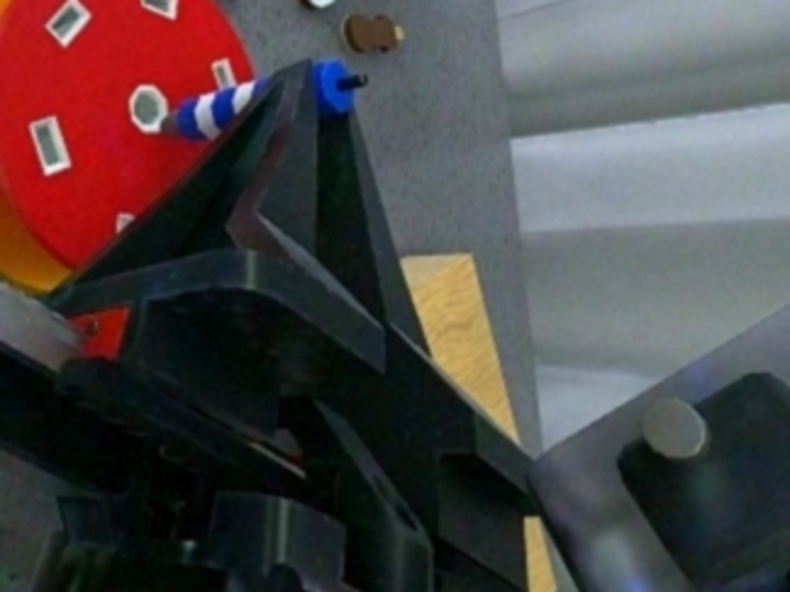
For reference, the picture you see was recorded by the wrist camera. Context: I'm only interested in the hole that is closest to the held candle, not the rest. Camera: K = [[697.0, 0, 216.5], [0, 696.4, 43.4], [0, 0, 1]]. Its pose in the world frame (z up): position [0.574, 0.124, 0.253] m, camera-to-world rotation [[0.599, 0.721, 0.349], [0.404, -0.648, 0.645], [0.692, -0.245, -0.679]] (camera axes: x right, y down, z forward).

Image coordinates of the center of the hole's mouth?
(149,109)
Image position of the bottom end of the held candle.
(166,127)
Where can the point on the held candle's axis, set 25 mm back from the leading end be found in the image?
(228,112)
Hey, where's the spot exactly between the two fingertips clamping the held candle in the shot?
(308,86)
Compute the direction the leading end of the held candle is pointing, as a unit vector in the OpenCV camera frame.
[-0.70, 0.24, 0.68]
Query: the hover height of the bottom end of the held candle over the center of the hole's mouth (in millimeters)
8.7
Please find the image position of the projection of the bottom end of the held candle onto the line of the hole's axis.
(168,103)
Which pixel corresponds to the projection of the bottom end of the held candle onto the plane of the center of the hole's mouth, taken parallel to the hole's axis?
(147,132)
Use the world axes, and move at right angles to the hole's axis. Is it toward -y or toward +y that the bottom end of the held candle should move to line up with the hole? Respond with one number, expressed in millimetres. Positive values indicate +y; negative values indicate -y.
6.2
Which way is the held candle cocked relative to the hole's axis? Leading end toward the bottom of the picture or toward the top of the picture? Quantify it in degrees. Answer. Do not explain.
0.4° up
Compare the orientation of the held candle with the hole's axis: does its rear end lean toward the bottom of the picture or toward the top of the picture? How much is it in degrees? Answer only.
0.4° down
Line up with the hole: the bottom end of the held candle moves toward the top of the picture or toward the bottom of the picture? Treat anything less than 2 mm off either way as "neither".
up
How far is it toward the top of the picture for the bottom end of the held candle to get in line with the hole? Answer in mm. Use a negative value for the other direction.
6.6
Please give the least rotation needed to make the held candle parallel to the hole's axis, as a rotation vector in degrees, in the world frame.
[0, -1, 0]
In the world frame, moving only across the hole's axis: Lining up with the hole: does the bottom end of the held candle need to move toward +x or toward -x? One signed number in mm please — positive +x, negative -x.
-3.7
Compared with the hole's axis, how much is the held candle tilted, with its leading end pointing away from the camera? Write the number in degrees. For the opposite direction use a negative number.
-0.4
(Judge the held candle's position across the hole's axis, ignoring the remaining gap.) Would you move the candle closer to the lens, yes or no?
No
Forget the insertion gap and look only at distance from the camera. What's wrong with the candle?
Too close to the camera.
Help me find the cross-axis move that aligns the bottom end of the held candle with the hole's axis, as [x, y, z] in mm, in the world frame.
[-3.7, 6.2, 0.0]
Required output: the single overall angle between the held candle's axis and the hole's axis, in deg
0.5
